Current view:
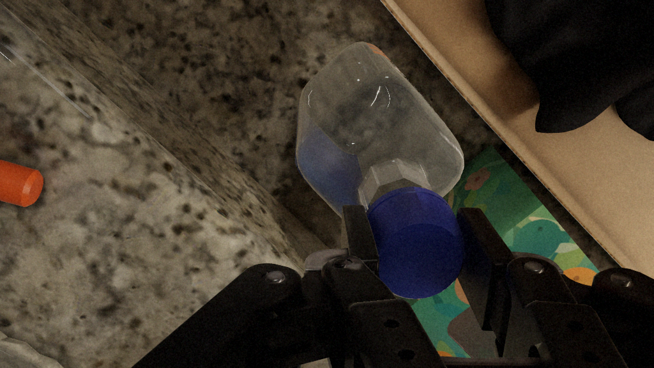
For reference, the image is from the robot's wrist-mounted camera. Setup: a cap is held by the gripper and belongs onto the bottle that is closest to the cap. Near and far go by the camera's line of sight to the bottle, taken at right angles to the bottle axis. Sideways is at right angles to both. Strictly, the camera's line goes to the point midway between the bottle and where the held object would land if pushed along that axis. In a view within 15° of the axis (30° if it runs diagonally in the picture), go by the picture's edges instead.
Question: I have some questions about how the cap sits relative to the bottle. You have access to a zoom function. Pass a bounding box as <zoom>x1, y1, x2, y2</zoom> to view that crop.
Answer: <zoom>350, 150, 520, 320</zoom>
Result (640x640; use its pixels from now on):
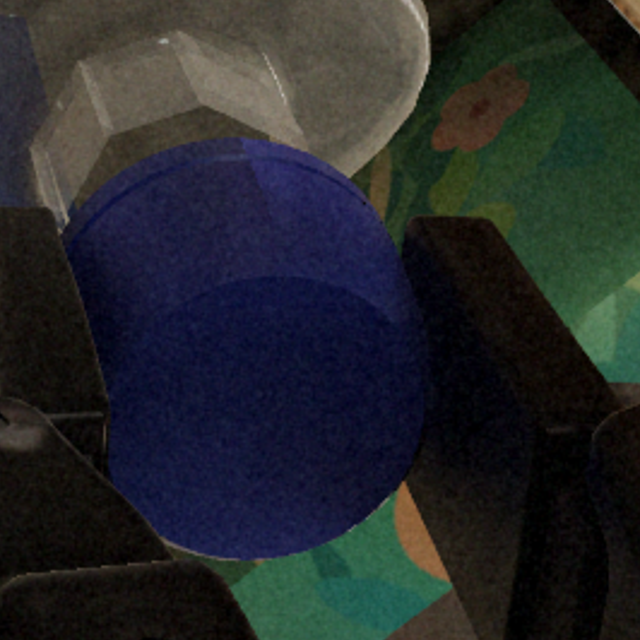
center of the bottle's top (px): [189, 223]
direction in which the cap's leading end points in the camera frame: [-0.03, -0.35, 0.94]
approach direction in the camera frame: [-0.04, -0.36, 0.93]
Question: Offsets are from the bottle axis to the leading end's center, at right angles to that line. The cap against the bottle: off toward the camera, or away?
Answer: away
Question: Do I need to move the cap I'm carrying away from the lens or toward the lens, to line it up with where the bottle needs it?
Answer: I need to move it toward the lens.
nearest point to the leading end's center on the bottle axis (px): [206, 265]
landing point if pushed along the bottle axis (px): [198, 258]
